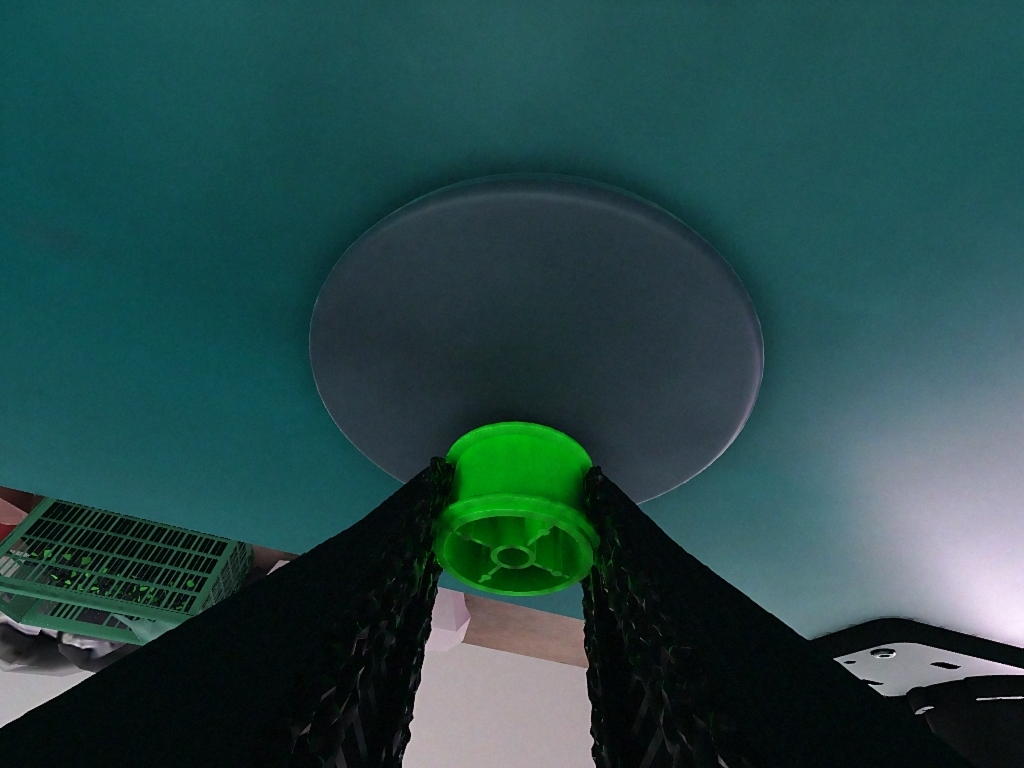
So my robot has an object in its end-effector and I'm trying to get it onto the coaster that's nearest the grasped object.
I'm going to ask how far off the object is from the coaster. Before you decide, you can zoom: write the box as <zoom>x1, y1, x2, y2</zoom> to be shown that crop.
<zoom>160, 120, 790, 750</zoom>
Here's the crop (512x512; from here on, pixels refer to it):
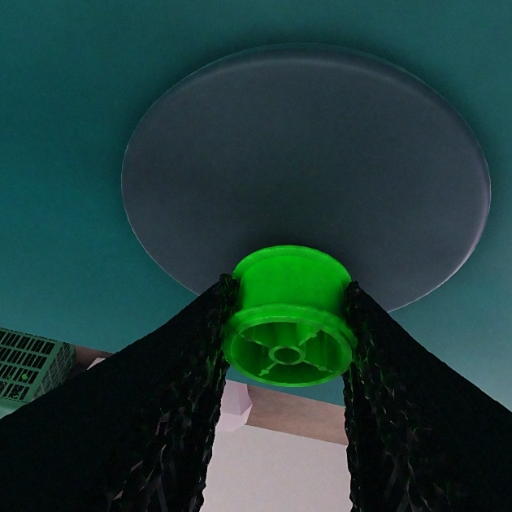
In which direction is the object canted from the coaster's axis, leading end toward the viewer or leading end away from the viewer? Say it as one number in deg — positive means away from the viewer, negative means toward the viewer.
5
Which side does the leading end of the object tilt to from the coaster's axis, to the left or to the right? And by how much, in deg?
Left, 1 deg
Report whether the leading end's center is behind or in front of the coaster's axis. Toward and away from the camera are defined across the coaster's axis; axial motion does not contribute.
Behind
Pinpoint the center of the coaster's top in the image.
(298, 241)
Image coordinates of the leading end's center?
(291, 284)
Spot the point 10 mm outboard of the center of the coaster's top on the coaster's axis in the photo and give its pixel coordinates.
(296, 269)
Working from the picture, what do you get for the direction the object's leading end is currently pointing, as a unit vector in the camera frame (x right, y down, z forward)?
[0.06, -0.62, 0.78]
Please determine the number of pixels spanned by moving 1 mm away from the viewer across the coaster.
2.3
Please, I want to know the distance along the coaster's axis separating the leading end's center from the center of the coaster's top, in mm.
9.0 mm
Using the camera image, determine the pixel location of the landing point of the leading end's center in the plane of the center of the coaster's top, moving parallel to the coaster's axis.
(293, 260)
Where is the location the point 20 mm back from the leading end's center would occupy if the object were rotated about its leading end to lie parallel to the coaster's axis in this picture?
(286, 352)
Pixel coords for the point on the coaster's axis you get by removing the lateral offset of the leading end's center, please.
(296, 266)
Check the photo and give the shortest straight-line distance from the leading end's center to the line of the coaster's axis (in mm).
8.9 mm
